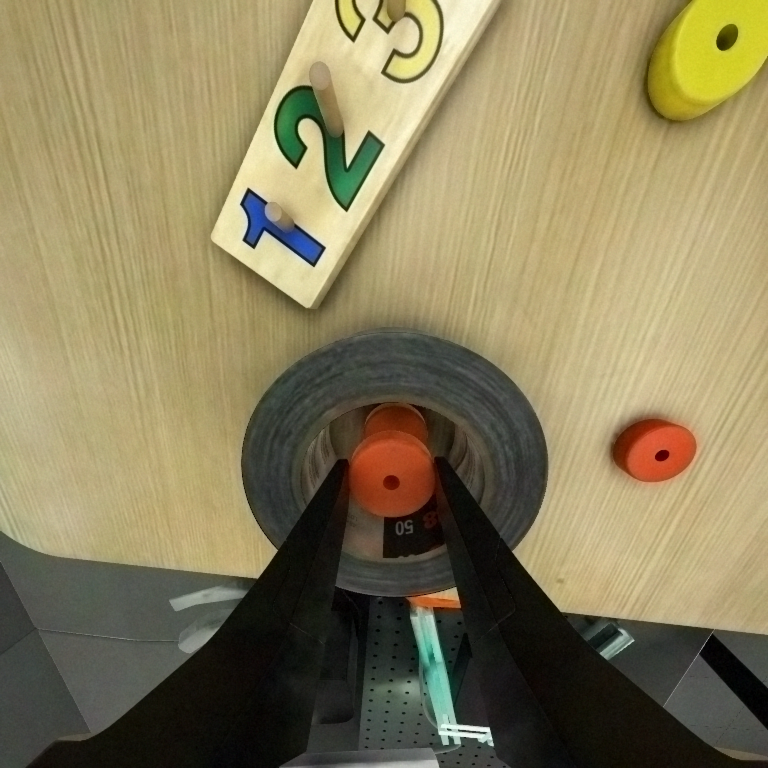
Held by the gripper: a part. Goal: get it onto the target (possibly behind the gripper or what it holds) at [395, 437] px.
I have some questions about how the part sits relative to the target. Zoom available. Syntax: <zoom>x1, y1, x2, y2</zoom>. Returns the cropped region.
<zoom>330, 400, 480, 550</zoom>
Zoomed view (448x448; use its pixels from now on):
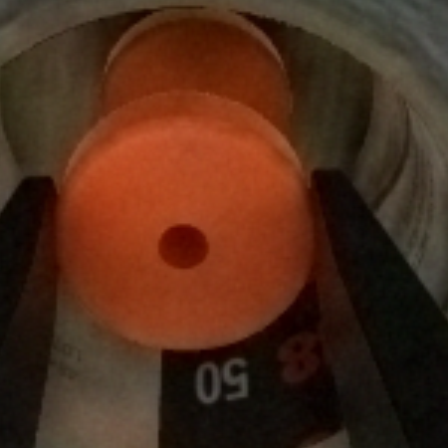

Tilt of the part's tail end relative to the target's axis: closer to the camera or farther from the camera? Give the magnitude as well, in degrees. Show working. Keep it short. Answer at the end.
Leading end at (183, 201)
10 mm back along its center line: (184, 242)
If it were straight, that would be at (184, 245)
The difference has a component of 3.4 px closer to the camera
At about 6.16 px/mm, that's 3.4 / 6.16 = 0.6 mm
Its tail end leans asin(0.6 / 10) = 3° that way, so its leading end points farther from the camera
Final answer: closer, 3°
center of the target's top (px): (194, 112)
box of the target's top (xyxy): [99, 22, 291, 196]
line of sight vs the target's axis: 29°
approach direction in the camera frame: [0.03, -0.27, 0.96]
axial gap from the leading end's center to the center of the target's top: 27.8 mm
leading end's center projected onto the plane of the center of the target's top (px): (183, 111)
